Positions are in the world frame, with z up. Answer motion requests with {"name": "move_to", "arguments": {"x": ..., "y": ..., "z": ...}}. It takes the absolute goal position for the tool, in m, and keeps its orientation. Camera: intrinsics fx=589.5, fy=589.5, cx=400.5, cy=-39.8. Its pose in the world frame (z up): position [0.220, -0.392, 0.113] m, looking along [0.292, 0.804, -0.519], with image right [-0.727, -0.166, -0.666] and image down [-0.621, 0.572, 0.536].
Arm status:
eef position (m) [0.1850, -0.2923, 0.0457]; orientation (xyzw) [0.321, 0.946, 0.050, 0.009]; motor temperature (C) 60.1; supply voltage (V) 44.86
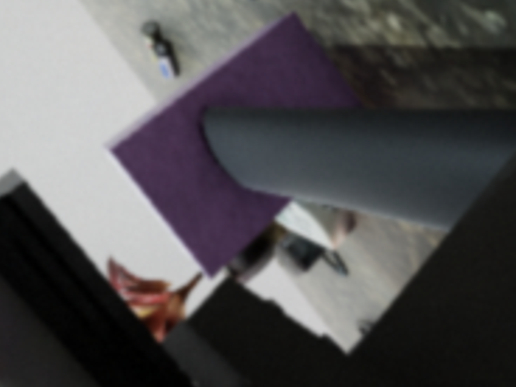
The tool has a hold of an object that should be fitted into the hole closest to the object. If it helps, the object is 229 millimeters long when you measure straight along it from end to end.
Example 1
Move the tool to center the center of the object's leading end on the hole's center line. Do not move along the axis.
{"name": "move_to", "arguments": {"x": 0.1850, "y": -0.2923, "z": 0.0452}}
